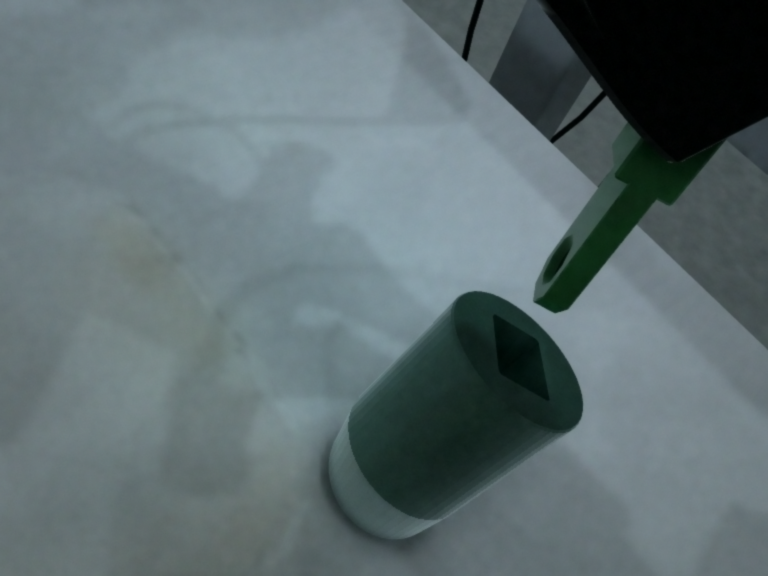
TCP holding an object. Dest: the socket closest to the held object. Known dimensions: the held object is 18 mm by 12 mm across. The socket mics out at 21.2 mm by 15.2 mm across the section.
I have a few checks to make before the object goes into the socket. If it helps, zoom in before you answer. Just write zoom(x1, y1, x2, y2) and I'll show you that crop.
zoom(358, 140, 768, 550)
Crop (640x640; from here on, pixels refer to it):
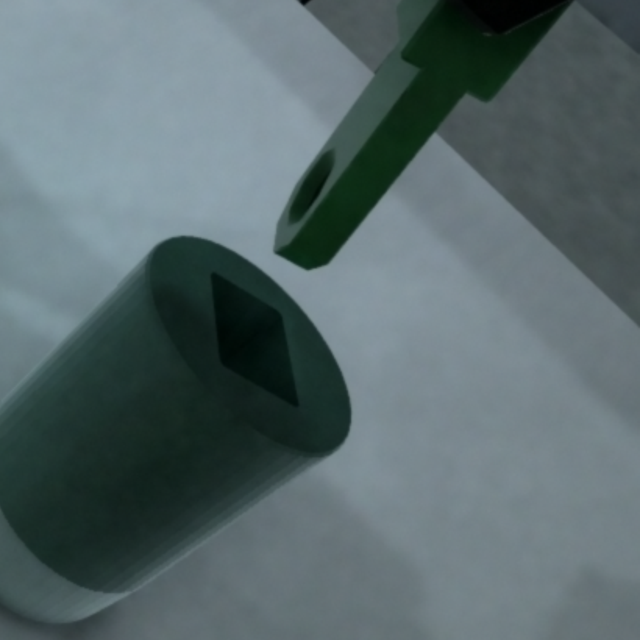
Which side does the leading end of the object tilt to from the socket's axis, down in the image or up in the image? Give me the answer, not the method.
Down
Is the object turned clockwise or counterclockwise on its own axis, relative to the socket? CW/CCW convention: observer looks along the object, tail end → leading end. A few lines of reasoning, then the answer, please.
Across its leading end, its midline runs from [274, 237] to [310, 256]
Matched to the socket, that would run from [274, 240] to [310, 254]
So it's rolled about 13° clockwise
Answer: Clockwise
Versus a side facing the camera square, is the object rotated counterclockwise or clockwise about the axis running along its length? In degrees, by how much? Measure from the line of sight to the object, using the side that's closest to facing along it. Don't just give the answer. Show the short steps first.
Across its leading end, its midline runs from [274, 237] to [310, 256]
Square to the camera, that would run from [275, 235] to [309, 259]
So it's rolled about 15° counterclockwise
Answer: 15 deg counterclockwise
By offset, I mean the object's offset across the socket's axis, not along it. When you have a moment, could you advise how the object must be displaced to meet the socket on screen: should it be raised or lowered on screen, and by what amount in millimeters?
Lowered, 6.1 mm
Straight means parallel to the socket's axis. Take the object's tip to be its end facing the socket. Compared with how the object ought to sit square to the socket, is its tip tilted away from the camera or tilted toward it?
Away from the camera
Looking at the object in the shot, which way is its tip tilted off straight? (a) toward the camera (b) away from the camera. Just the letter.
b
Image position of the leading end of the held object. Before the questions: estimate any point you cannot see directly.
[292, 247]
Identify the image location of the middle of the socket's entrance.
[252, 336]
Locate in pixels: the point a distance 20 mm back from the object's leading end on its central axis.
[372, 141]
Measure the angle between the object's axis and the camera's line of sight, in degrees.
61
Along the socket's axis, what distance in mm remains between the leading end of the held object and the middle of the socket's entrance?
14.7 mm
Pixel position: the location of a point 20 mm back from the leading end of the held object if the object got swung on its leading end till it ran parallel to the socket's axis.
[395, 154]
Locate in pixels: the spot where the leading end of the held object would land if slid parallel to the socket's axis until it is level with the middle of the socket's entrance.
[226, 306]
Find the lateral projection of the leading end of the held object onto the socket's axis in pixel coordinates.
[321, 278]
